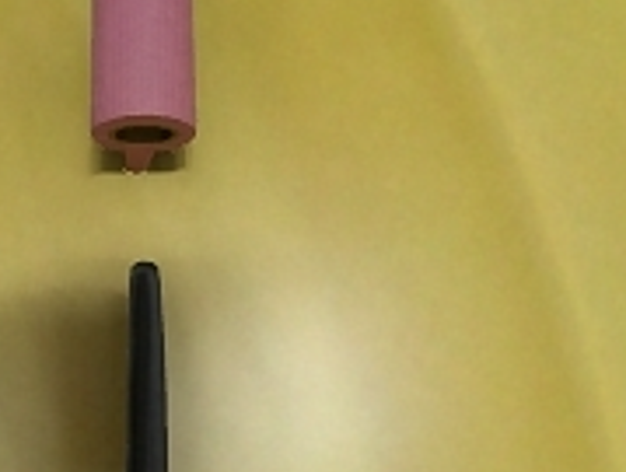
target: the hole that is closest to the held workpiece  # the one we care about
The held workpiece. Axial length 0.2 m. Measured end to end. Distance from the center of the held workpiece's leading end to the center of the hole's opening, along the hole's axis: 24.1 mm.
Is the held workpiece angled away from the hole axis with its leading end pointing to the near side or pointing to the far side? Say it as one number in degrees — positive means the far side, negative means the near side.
1
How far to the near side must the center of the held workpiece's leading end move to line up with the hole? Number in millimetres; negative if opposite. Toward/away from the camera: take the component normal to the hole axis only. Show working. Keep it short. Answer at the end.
Leading end at (144, 261), hole at (143, 134)
Gap along the axis ≈ 24.1 mm
Pushed straight in, it lands at (143, 116)
Its miss has a component of 17.9 px to the near side
Scale that way ≈ 2.25 px/mm
Offset = 17.9 / 2.25 = 8.0 mm
Answer: -8.0
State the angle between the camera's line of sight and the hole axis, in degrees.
68
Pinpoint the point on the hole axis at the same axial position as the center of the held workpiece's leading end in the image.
(145, 271)
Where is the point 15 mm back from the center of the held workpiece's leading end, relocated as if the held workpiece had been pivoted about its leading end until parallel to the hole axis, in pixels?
(145, 357)
